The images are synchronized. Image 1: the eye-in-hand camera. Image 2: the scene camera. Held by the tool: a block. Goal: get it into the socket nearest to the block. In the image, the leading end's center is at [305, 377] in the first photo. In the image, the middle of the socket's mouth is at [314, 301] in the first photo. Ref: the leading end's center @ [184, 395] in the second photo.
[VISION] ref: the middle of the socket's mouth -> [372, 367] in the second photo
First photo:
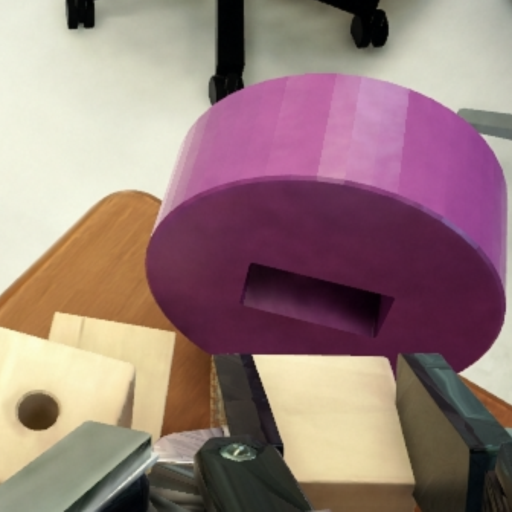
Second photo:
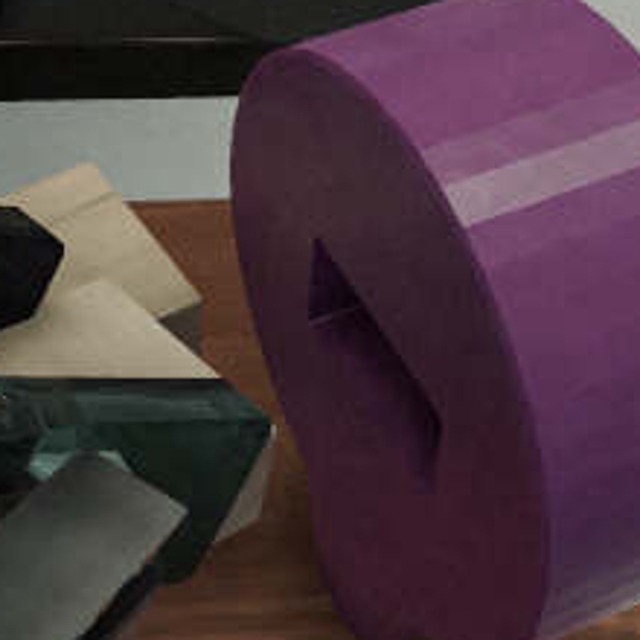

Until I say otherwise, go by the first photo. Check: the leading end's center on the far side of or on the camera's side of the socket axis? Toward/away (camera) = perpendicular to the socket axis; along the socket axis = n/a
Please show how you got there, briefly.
The first photo: leading end at [305, 377], socket at [314, 301]
The second photo: leading end at [184, 395], socket at [372, 367]
Let g be the gap along the axis, d the offset away from the first photo's camera, and s the offset to the right in the first photo
s ≈ 1.0 mm
In the first photo it looks 15.3 mm out along the axis: 0.8 g + 0.6 d = 15.3
In the second photo it looks -4.4 mm across the axis (down is positive): 0.65 d + 0.76 s = -4.4
Solving: g = 25.1 mm, d = -7.9 mm
Answer: camera's side

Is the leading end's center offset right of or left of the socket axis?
right

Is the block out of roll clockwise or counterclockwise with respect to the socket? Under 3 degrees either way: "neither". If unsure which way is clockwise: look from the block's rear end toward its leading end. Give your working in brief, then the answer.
Across its leading end, its midline runs from [231, 377] to [381, 378]
Matched to the socket, that would run from [231, 373] to [380, 382]
So it's rolled about 4° counterclockwise
Answer: counterclockwise

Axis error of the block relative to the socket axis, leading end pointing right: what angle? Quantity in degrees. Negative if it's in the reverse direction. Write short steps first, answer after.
Leading end at [305, 377]
20 mm back along its center line: [321, 463]
If it were straight, that would be at [290, 468]
The difference has a component of 29.5 px right
At about 5.63 px/mm, that's 29.5 / 5.63 = 5.2 mm
Its rear end leans asin(5.2 / 20) = 15° that way, so its leading end points left
Answer: -15

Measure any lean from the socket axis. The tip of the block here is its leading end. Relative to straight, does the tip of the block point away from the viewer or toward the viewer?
away

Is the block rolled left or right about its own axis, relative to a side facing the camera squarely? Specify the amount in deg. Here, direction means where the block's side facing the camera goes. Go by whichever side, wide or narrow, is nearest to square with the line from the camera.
right, 14 degrees
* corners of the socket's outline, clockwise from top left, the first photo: [250, 262], [396, 297], [375, 338], [239, 304]
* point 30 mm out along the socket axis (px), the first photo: [293, 418]
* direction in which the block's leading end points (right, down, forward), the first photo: [0.03, -0.66, 0.75]
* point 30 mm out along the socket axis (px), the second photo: [143, 452]
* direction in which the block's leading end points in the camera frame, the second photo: [0.67, -0.41, 0.62]
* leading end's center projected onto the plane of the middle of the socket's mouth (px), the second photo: [378, 325]
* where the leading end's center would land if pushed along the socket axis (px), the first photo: [322, 280]

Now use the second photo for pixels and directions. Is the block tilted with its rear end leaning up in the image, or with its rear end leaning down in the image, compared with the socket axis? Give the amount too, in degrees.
down, 6 degrees

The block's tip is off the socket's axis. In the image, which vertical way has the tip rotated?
Up
